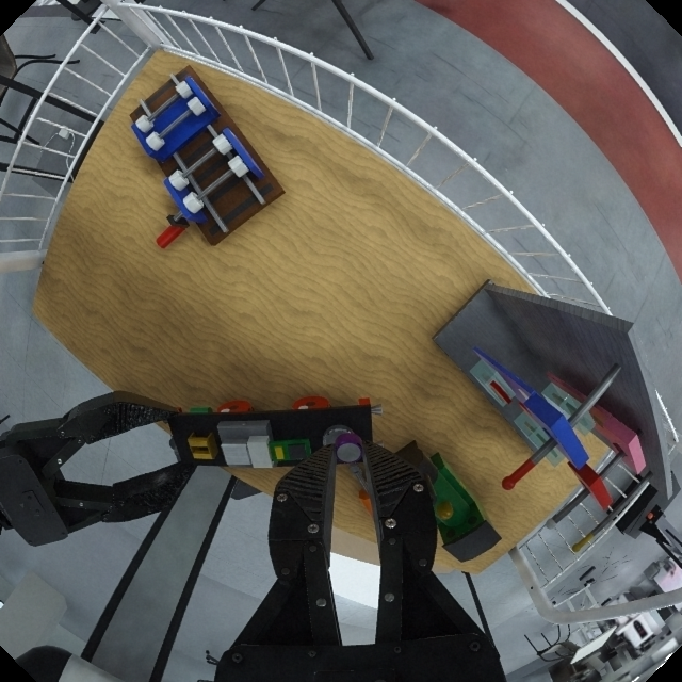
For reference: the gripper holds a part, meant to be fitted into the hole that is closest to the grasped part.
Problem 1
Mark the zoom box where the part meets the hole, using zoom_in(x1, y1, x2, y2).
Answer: zoom_in(300, 370, 410, 480)
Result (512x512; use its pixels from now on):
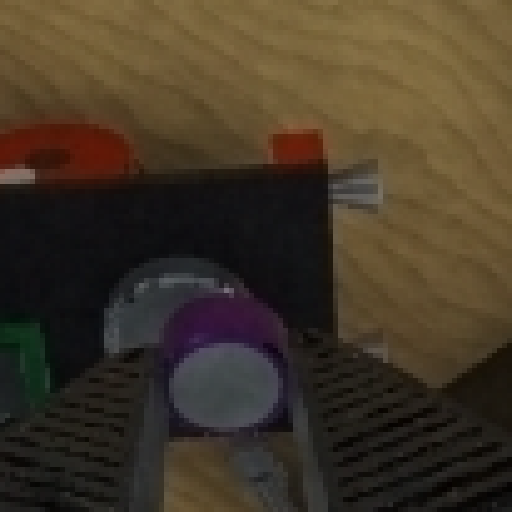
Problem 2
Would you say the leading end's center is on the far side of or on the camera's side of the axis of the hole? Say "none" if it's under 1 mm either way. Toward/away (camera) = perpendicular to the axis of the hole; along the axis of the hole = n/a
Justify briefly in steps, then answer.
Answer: Leading end at (223, 344), hole at (180, 340)
Gap along the axis ≈ 15.7 mm
Pushed straight in, it lands at (220, 286)
Its miss has a component of 53.4 px towards the camera
Scale that way ≈ 5.57 px/mm
Offset = 53.4 / 5.57 = 9.6 mm
=> Camera's side
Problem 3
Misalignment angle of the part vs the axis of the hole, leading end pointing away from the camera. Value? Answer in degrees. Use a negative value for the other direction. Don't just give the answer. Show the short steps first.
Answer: If it were straight, the part would be seen about 34° from end-on
It's seen about 35° from end-on
Its tail end leans 35 - 34 = 1° away from the camera, so its leading end points towards the camera
=> -1
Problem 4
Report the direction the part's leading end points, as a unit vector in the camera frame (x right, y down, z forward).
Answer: [-0.01, -0.29, 0.96]
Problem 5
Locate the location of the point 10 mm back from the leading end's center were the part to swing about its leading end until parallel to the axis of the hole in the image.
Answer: (225, 386)
